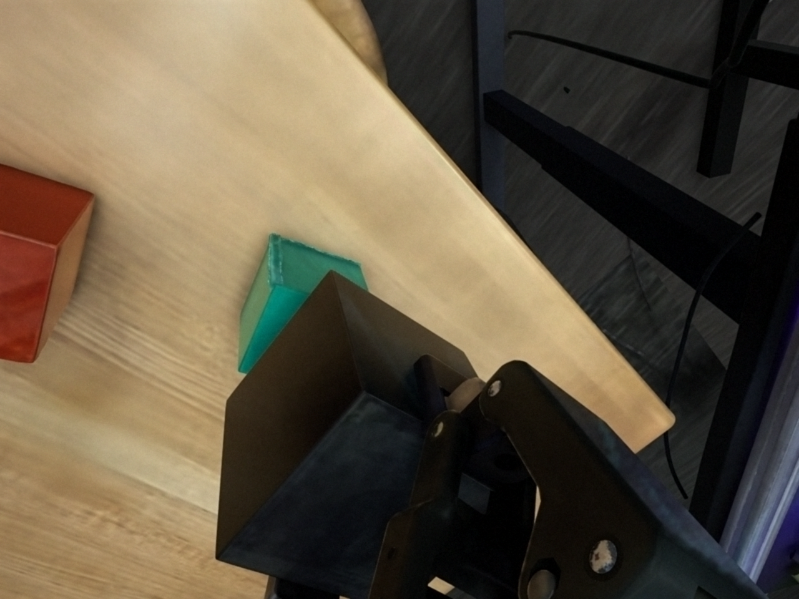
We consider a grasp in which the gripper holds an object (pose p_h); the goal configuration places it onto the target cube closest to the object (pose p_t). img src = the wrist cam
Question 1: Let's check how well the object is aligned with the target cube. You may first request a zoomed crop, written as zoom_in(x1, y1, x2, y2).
zoom_in(130, 150, 510, 530)
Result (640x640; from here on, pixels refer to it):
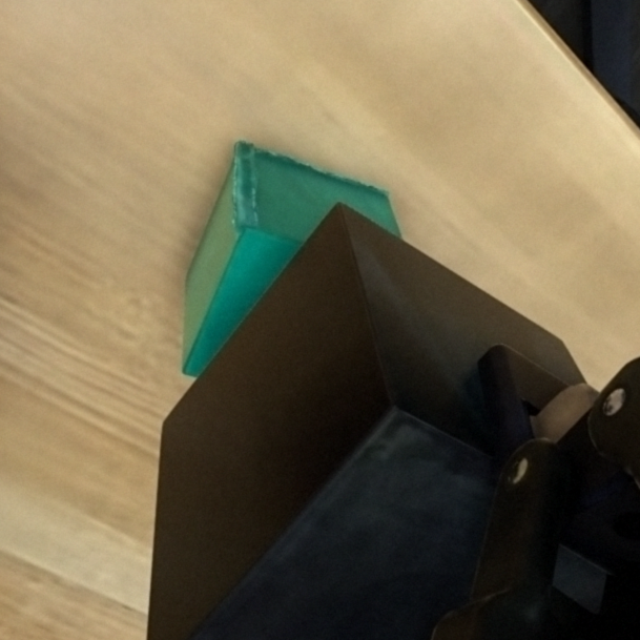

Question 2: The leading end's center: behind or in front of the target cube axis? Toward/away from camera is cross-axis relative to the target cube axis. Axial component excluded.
behind

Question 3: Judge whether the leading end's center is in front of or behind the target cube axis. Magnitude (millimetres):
behind, 4.0 mm

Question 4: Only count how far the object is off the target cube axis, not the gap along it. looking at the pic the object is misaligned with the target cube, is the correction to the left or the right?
to the left

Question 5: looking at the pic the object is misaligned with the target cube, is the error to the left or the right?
to the right

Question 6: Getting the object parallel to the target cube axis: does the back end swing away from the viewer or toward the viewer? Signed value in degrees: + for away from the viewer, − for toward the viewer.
1

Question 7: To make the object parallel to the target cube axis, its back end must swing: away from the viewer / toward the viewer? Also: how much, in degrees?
away, 1°

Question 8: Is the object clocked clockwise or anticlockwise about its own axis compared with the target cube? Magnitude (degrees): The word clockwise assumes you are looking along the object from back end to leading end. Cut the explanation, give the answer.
clockwise, 14°

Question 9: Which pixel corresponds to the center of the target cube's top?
(297, 326)

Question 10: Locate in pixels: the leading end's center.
(369, 379)

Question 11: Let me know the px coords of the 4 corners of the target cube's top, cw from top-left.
(238, 222), (420, 277), (348, 415), (174, 375)

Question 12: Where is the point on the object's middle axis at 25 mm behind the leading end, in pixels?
(386, 452)

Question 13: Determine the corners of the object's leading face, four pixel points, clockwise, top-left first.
(337, 198), (564, 339), (393, 524), (160, 422)

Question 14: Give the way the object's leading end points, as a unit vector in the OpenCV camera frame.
[-0.22, -0.48, 0.85]

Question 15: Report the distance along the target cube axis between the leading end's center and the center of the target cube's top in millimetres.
20.7 mm

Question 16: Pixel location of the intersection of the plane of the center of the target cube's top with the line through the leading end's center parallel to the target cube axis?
(356, 327)

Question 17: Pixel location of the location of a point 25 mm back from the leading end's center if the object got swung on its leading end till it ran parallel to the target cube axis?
(386, 454)

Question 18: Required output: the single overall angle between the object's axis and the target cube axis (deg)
1°
